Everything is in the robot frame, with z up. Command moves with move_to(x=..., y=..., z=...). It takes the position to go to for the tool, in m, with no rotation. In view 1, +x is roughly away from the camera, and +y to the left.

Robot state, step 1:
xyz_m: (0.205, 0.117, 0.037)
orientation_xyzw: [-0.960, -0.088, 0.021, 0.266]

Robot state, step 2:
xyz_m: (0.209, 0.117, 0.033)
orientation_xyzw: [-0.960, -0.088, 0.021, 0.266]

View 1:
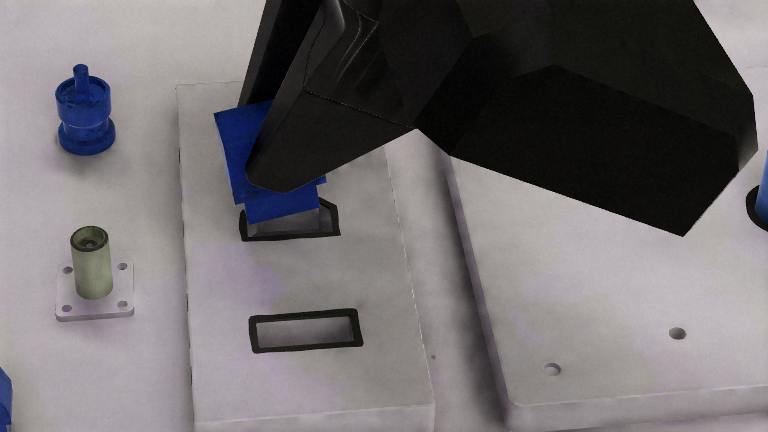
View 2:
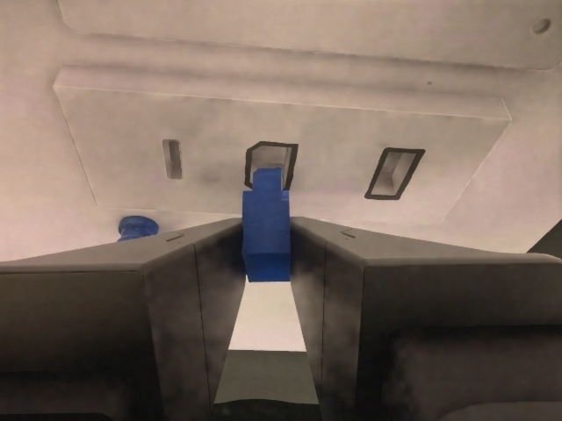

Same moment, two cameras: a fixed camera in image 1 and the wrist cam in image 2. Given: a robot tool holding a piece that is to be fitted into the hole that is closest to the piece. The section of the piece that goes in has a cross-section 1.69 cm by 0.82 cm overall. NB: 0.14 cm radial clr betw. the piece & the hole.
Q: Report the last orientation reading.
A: [-0.960, -0.088, 0.021, 0.266]

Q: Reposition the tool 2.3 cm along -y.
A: move_to(x=0.209, y=0.094, z=0.033)

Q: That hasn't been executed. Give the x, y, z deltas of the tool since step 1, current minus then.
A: (0.004, 0.000, -0.004)

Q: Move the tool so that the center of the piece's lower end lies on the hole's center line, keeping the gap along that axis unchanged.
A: move_to(x=0.209, y=0.115, z=0.033)
